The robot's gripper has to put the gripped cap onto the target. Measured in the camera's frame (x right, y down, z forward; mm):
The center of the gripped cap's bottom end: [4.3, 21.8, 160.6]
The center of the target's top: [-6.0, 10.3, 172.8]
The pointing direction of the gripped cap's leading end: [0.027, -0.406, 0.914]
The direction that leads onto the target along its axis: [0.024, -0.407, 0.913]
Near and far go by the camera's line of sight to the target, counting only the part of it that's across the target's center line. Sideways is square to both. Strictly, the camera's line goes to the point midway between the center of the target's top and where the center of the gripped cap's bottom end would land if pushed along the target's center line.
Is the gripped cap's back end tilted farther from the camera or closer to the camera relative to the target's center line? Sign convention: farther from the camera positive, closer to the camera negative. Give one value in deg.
-0.1

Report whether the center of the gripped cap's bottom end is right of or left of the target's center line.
Right

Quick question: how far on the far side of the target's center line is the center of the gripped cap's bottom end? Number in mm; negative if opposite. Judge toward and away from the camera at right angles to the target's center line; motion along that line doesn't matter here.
5.0
